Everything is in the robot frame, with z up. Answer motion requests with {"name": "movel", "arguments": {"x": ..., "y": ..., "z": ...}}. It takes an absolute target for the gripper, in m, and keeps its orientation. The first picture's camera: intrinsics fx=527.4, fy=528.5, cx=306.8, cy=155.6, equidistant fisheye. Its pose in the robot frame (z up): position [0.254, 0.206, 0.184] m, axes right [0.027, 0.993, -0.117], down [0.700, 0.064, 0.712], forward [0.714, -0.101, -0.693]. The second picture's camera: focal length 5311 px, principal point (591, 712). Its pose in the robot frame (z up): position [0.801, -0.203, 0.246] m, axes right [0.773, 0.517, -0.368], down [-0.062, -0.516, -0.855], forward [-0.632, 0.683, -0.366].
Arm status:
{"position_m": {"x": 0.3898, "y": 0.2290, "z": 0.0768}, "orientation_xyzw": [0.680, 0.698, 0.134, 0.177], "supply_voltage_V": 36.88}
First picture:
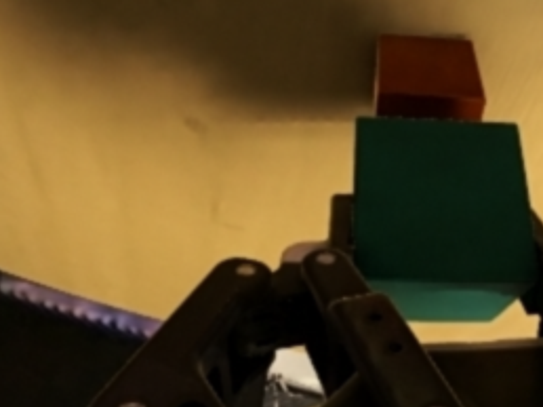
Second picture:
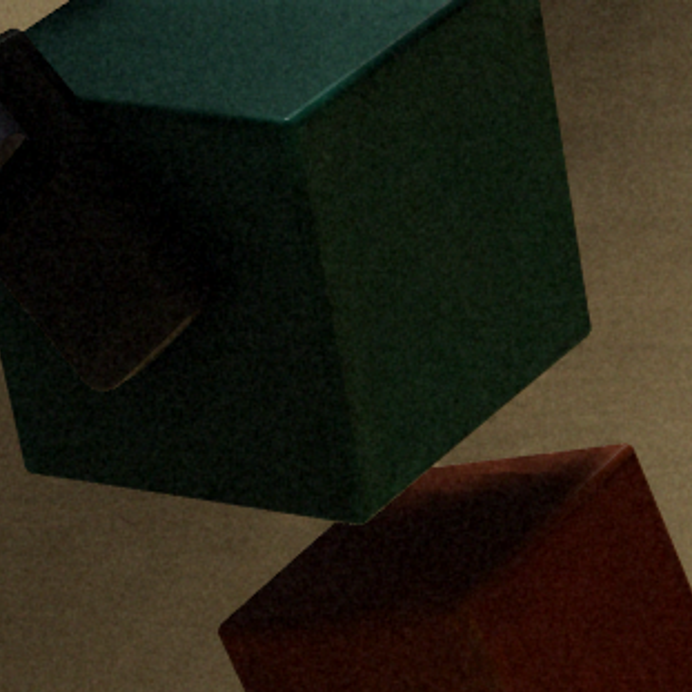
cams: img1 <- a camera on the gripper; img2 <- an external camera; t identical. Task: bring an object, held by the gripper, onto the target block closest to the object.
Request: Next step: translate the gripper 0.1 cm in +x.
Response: {"name": "movel", "arguments": {"x": 0.3908, "y": 0.2290, "z": 0.0768}}
